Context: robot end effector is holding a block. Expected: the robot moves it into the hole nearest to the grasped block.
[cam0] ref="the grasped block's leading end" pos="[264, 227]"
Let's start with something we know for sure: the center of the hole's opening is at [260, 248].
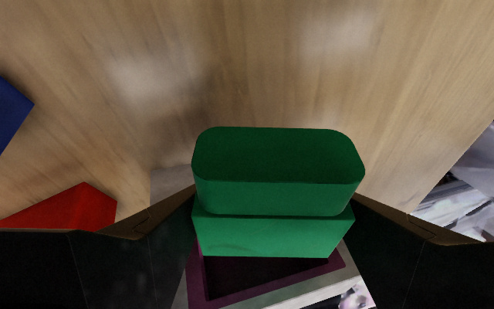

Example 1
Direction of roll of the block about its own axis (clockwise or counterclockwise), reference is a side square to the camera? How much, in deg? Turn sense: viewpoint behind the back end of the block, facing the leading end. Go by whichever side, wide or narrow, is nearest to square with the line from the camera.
Counterclockwise, 11°
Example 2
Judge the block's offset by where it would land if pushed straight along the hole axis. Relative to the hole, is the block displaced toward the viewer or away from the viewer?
Away from the viewer
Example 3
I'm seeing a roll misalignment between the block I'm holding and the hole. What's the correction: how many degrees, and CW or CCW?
16° CCW
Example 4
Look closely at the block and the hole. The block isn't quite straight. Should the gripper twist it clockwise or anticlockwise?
anticlockwise
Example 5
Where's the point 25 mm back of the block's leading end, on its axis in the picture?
[268, 202]
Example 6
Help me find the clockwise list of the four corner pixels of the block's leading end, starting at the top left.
[210, 201], [315, 203], [328, 258], [202, 255]
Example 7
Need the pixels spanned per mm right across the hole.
1.8
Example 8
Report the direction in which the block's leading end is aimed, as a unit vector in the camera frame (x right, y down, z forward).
[-0.02, 0.71, 0.71]
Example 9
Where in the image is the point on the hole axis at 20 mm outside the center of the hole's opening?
[263, 231]
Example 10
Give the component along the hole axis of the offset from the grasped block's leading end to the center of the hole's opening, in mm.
10.5 mm
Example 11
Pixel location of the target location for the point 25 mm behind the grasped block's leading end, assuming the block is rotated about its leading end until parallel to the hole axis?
[268, 202]
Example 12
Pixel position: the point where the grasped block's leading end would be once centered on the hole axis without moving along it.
[261, 239]
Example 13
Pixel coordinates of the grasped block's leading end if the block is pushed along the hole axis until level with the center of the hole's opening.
[262, 236]
